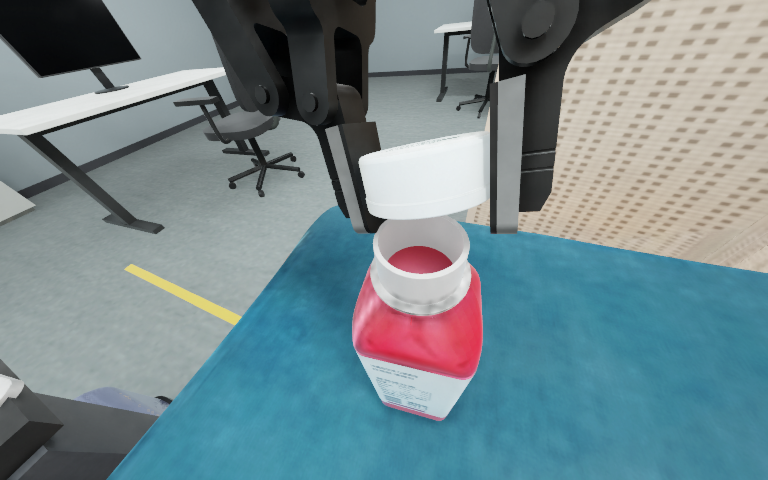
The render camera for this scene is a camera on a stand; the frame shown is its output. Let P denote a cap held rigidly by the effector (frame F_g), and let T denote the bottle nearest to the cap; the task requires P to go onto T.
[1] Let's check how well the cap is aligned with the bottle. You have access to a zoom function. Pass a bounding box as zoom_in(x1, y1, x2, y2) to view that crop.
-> zoom_in(320, 90, 570, 340)
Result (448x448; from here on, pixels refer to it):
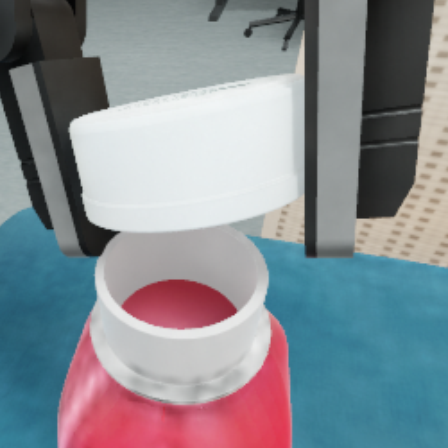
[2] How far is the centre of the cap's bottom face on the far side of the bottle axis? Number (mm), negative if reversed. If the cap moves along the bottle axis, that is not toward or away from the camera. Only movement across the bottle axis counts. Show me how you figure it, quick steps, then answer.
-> Bottom at x=192, y=193, bottle at x=179, y=267
Gap along the axis ≈ 13.0 mm
Pushed straight on, it lands at x=189, y=245
Its miss has a component of 22.7 px away from the camera
Scale that way ≈ 3.4 px/mm
Offset = 22.7 / 3.4 = 6.7 mm
Answer: 6.7
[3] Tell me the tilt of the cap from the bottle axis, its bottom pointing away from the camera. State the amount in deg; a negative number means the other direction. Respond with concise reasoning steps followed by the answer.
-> If it were straight, the cap would be seen about 55° from end-on
It's seen about 75° from end-on
Its top leans 75 - 55 = 20° away from the camera, so its bottom points toward the camera
Answer: -20
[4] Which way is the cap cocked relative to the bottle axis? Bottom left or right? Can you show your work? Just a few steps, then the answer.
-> Bottom at x=192, y=193
10 mm back along its center line: x=185, y=138
If it were straight, that would be at x=194, y=144
The difference has a component of 9.2 px left
At about 5.87 px/mm, that's 9.2 / 5.87 = 1.6 mm
Its top leans asin(1.6 / 10) = 9° that way, so its bottom points right
Answer: right
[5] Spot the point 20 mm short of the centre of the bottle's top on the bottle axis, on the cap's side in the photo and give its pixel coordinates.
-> x=181, y=182
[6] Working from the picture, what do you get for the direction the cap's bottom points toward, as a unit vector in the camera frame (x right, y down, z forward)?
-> [0.19, 0.90, 0.39]
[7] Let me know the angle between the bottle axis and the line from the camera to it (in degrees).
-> 45°
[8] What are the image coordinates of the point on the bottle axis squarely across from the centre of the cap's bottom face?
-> x=180, y=215
